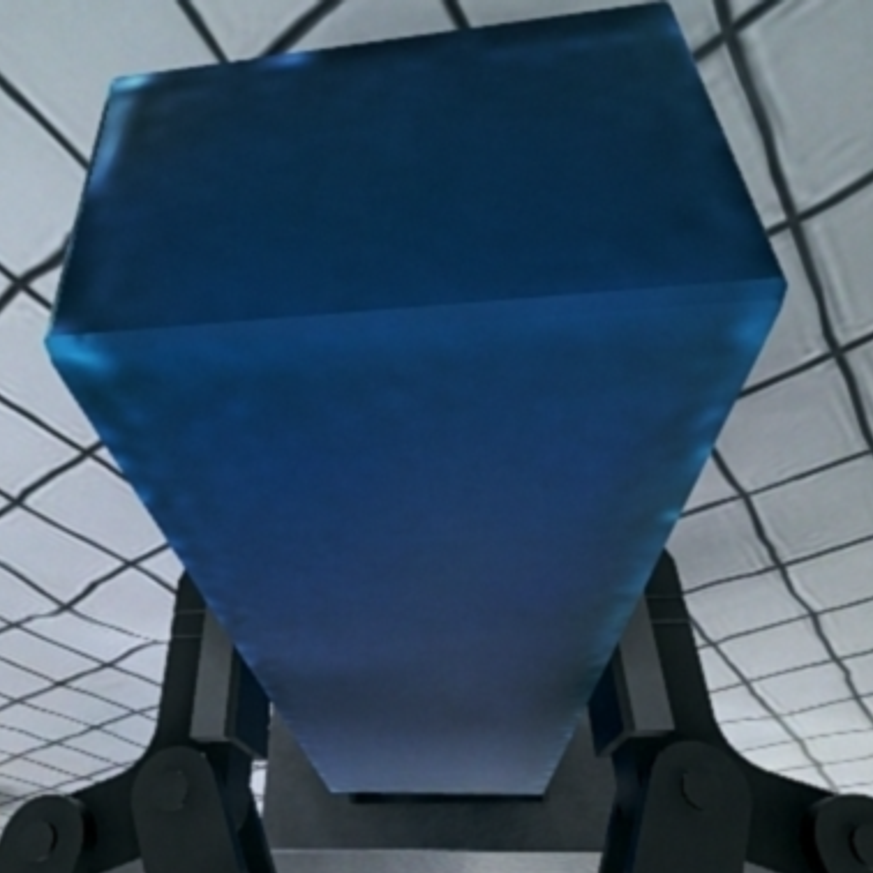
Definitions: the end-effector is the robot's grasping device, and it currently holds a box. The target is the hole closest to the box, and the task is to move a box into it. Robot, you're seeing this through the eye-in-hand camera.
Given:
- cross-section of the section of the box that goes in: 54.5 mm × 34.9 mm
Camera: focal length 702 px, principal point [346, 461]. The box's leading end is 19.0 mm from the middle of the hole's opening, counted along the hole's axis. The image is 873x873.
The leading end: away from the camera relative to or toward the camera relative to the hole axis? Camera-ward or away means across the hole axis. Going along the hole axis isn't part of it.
Toward

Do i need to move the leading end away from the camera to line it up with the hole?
Yes

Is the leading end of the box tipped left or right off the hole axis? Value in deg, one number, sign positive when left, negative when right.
0

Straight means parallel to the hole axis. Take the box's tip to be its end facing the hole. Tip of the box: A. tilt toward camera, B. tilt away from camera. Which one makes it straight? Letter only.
A

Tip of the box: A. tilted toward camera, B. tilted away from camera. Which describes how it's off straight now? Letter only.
B

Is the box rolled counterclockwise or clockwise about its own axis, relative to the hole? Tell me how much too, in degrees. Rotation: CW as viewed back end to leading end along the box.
1 degree clockwise

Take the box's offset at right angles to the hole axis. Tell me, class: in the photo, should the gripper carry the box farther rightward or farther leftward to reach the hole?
It should carry it farther rightward.

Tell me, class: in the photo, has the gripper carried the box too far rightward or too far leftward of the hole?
It has carried it too far leftward.
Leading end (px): [430, 722]
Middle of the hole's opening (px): [441, 736]
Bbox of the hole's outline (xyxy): [344, 675, 550, 804]
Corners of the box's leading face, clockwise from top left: [332, 660], [526, 657], [543, 795], [326, 793]
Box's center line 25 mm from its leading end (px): [427, 692]
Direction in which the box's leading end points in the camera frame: [0.12, 0.58, 0.80]
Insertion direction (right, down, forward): [0.12, 0.66, 0.74]
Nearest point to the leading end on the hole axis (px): [439, 710]
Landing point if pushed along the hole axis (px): [432, 748]
